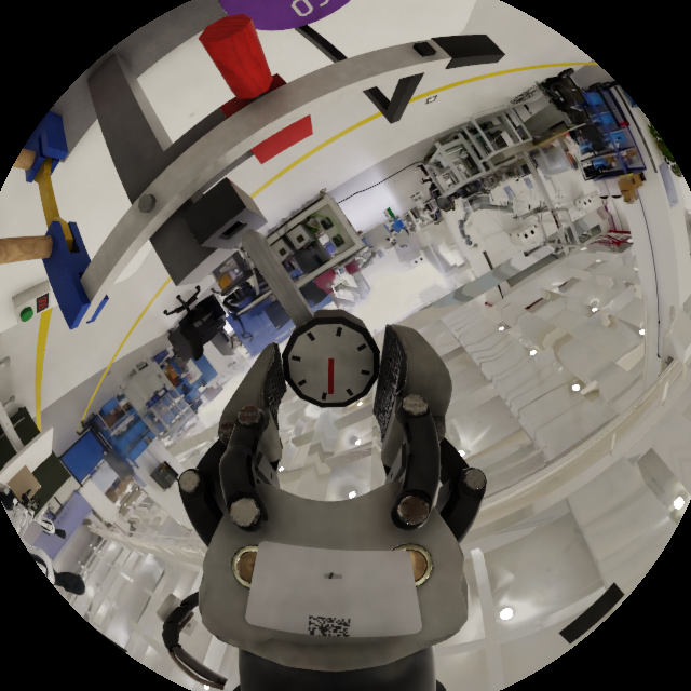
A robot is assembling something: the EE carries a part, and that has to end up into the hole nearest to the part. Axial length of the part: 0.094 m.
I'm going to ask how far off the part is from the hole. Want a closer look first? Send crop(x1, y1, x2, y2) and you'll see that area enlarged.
crop(170, 170, 310, 310)
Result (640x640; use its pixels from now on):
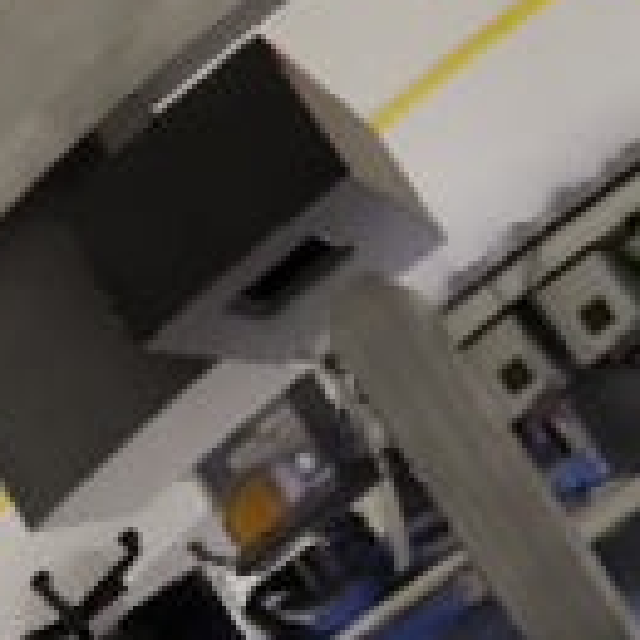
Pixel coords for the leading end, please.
x=356, y=285
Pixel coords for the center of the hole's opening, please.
x=289, y=278
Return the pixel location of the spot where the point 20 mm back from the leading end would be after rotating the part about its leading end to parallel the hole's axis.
x=461, y=441
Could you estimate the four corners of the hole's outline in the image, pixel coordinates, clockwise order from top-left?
x=224, y=308, x=314, y=235, x=351, y=252, x=267, y=318
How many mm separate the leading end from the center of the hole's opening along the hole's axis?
7.9 mm
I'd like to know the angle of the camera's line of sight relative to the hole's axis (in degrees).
71°
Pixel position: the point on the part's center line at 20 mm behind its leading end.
x=459, y=443
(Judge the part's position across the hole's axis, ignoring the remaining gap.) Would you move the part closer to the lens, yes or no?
No
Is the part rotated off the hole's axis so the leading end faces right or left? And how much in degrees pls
right, 1°
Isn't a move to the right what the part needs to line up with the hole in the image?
No
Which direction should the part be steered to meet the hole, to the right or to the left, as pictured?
It should be steered to the left.
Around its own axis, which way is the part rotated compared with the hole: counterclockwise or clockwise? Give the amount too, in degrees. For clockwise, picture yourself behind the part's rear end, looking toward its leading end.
counterclockwise, 1°
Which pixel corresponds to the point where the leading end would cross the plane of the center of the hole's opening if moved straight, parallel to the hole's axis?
x=318, y=227
